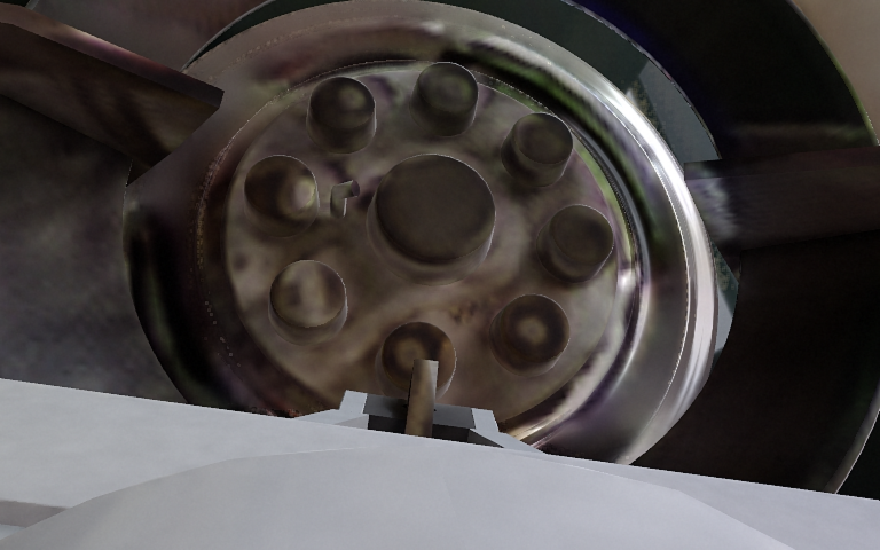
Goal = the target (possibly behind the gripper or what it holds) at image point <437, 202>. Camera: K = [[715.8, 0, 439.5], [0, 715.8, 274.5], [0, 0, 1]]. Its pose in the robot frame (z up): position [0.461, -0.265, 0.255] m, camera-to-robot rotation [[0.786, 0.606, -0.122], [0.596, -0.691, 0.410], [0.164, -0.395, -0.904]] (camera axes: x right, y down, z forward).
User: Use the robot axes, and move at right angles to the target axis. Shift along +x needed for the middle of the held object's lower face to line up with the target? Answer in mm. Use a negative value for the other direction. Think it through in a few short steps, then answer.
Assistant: Move right ≈ -2.8 mm, along [0.94, 0.35, 0.00]
Move to the far side ≈ 15.7 mm, along [-0.35, 0.94, 0.00]
x: -2.8 × 0.94 + 15.7 × -0.35 = -8.1 mm
Answer: -8.1
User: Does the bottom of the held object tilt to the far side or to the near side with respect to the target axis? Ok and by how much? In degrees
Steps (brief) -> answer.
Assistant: If it were straight, the held object would be seen about 28° from end-on
It's seen about 27° from end-on
Its back end leans 28 - 27 = 1° to the near side, so its bottom points to the far side
Answer: Far side, 1°
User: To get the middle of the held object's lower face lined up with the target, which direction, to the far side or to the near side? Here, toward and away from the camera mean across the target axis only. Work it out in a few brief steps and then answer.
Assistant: Bottom at (436, 232), target at (437, 202)
Gap along the axis ≈ 9.1 mm
Pushed straight on, it lands at (431, 244)
Its miss has a component of 41.3 px to the near side
Scale that way ≈ 2.62 px/mm
Offset = 41.3 / 2.62 = 15.8 mm
Answer: Far side
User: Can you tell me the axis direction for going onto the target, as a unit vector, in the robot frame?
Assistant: [0.00, 0.00, -1.00]
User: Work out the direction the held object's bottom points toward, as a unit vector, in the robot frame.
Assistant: [0.05, 0.06, -1.00]
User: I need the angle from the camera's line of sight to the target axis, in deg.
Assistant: 31°
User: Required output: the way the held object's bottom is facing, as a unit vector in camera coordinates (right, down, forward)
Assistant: [-0.09, 0.38, 0.92]
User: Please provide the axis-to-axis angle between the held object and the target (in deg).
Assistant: 4°
